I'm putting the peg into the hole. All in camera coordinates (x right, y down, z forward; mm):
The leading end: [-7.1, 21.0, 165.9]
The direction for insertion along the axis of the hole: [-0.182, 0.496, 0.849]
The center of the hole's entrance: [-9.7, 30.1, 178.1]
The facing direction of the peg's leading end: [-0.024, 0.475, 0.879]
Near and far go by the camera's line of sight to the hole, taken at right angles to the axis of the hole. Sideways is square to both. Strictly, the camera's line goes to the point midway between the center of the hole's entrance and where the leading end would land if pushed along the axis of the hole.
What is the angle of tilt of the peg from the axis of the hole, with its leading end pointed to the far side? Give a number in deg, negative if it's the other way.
5

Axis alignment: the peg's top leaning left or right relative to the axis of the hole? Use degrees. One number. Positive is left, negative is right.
8

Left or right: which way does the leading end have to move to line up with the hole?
right

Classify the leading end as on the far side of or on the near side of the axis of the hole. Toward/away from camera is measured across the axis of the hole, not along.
far side
